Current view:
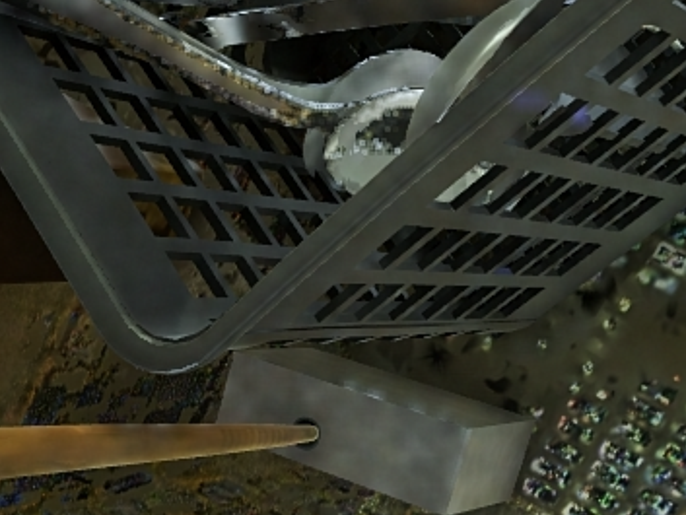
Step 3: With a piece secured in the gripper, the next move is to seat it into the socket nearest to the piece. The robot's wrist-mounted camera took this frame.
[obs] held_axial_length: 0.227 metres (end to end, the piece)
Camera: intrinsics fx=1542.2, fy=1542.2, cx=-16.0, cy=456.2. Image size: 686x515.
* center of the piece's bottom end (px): (311, 432)
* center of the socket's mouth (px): (305, 433)
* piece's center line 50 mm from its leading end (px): (218, 440)
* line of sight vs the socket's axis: 27 deg
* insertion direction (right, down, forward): [0.62, -0.07, 0.78]
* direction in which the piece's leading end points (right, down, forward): [0.53, -0.04, 0.84]
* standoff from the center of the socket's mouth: 1 mm
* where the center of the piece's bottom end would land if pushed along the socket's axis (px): (314, 432)
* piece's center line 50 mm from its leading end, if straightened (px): (194, 447)

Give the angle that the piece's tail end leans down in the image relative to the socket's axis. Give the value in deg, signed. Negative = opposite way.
-1

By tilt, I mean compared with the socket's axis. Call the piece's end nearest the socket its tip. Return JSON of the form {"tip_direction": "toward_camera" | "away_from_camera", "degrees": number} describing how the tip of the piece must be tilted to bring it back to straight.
{"tip_direction": "toward_camera", "degrees": 6}

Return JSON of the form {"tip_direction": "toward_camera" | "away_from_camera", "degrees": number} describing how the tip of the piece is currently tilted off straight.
{"tip_direction": "away_from_camera", "degrees": 6}

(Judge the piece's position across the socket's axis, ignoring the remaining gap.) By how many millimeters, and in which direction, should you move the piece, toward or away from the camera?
2 mm away from the camera
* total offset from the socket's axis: 2 mm
